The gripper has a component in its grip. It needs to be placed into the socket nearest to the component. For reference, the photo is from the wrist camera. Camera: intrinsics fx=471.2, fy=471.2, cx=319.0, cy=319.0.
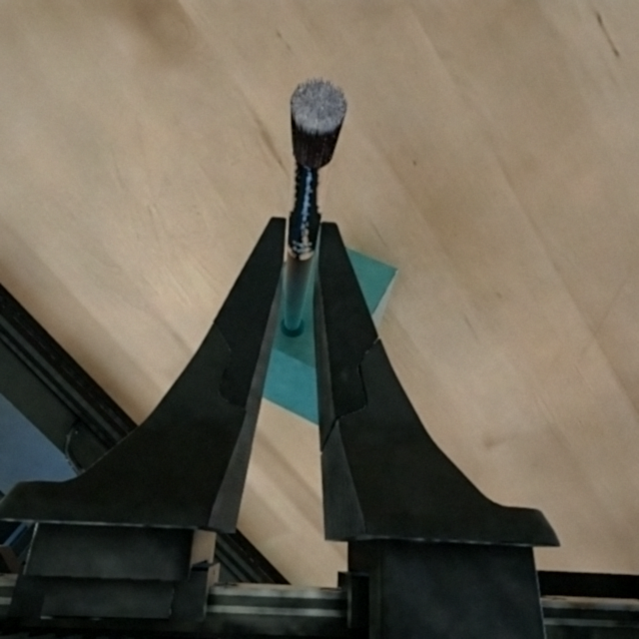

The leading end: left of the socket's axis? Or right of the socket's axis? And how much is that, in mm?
0.4 mm left
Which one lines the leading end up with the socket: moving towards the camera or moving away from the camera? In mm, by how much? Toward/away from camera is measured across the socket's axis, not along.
0.3 mm away
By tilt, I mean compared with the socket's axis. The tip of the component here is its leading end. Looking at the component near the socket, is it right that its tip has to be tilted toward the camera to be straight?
Yes
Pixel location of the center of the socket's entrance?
(292, 326)
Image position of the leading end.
(292, 323)
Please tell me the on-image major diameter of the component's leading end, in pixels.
15
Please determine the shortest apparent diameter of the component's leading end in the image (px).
14
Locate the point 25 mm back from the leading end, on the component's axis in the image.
(294, 307)
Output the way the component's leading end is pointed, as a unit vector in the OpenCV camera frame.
[-0.09, 0.25, 0.96]
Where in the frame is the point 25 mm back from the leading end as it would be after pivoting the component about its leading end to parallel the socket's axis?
(294, 286)
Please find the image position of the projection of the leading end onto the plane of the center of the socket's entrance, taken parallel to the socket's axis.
(291, 327)
